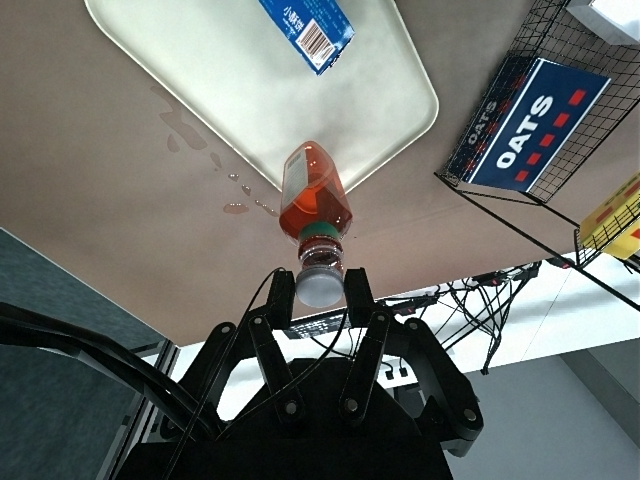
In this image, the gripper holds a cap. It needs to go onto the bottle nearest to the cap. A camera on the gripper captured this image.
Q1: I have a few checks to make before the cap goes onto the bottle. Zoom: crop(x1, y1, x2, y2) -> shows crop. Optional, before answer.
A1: crop(270, 220, 370, 320)
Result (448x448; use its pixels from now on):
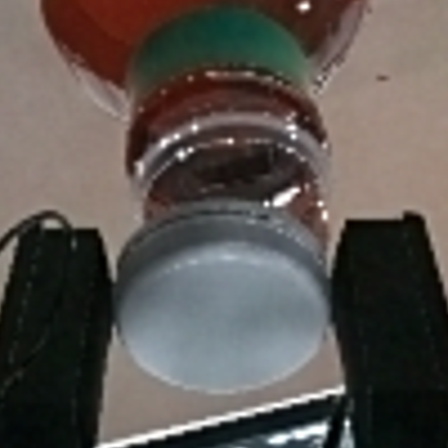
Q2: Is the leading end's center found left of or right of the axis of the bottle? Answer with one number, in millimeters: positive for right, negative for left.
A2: -4
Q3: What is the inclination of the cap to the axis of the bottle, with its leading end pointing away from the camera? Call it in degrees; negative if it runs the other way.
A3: 4
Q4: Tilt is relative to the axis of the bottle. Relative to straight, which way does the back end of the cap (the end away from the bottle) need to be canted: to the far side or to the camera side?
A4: Far side
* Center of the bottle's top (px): (237, 245)
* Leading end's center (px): (222, 278)
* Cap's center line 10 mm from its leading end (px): (222, 319)
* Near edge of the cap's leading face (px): (212, 198)
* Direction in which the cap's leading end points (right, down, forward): [-0.01, -0.58, 0.81]
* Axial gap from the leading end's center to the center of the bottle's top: 6 mm
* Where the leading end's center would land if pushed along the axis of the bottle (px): (219, 254)
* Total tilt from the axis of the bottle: 6°
